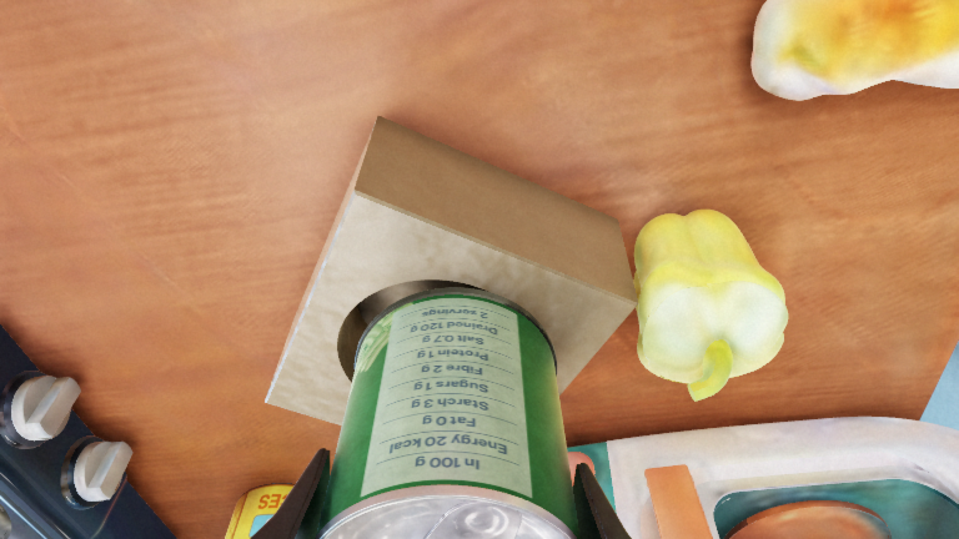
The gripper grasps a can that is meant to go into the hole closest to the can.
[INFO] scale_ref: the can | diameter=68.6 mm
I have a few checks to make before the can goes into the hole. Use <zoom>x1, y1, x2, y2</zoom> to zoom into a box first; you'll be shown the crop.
<zoom>250, 99, 690, 539</zoom>
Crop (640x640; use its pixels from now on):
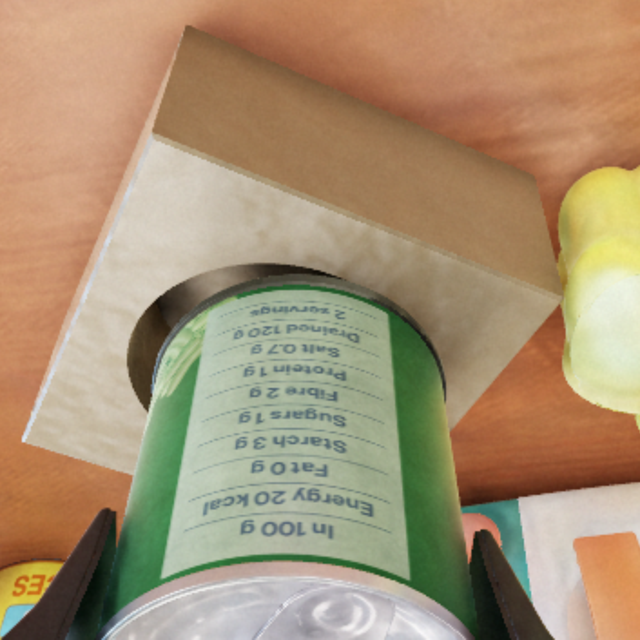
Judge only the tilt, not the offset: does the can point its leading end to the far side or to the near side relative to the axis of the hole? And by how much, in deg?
6° to the far side
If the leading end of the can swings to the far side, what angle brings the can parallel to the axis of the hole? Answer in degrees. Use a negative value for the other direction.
-6
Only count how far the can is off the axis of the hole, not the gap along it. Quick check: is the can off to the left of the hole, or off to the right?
It's off to the right.
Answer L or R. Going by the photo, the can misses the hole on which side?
R
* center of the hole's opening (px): (273, 375)
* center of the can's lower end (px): (299, 393)
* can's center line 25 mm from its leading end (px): (296, 471)
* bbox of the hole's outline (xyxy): [126, 263, 420, 468]
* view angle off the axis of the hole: 47°
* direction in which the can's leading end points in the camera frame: [0.00, -0.54, 0.84]
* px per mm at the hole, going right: 4.2
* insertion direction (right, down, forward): [0.03, -0.63, 0.78]
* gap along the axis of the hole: 5.3 mm
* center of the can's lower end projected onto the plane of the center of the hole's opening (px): (301, 377)
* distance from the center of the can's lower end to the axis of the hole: 6.5 mm
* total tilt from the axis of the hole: 7°
